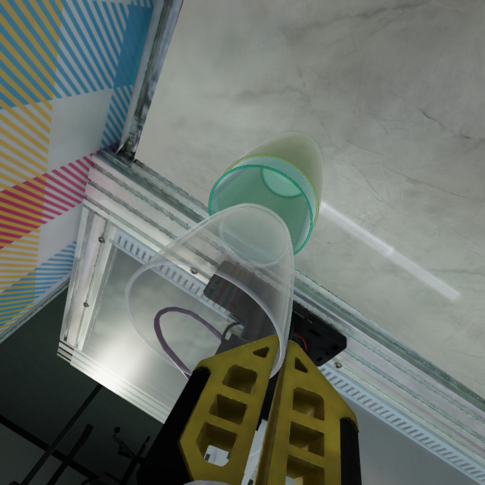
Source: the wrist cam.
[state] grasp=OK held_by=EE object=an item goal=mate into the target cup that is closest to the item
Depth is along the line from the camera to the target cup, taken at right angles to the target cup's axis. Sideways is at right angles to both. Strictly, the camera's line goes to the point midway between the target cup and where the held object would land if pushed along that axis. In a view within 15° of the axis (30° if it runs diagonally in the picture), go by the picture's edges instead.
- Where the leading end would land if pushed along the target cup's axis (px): (265, 217)
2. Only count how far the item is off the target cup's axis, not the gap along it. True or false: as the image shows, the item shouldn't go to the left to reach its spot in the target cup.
False
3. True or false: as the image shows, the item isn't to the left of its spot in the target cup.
True
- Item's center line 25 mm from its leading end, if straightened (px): (241, 258)
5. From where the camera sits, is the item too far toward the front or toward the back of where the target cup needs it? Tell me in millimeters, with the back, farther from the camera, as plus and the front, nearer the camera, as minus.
-3.7 mm
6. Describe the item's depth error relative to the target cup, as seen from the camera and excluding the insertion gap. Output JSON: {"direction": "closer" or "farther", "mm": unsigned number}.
{"direction": "closer", "mm": 3.7}
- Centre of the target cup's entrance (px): (257, 218)
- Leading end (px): (253, 236)
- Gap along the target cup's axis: 27.0 mm
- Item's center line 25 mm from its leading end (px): (241, 259)
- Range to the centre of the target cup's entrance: 22.4 cm
